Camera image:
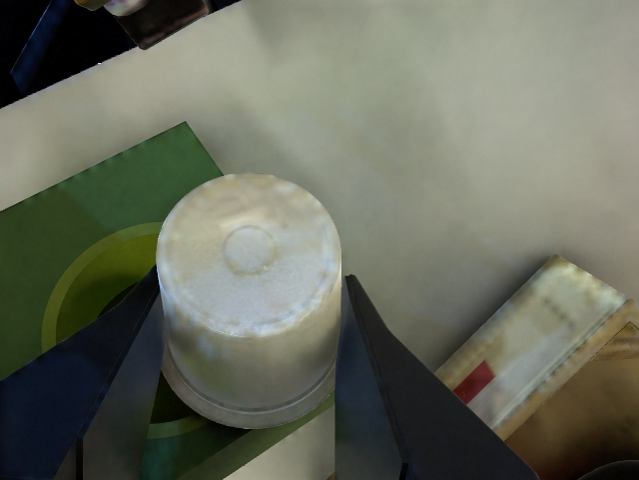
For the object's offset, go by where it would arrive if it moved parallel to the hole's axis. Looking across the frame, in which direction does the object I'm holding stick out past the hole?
To the right.

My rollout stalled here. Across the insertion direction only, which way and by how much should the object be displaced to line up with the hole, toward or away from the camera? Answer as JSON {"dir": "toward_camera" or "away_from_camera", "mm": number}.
{"dir": "away_from_camera", "mm": 10}

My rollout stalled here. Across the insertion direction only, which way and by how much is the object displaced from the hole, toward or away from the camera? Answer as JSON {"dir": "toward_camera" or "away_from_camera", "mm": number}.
{"dir": "toward_camera", "mm": 10}

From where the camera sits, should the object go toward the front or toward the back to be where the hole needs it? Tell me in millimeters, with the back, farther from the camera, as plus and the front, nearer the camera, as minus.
+10 mm
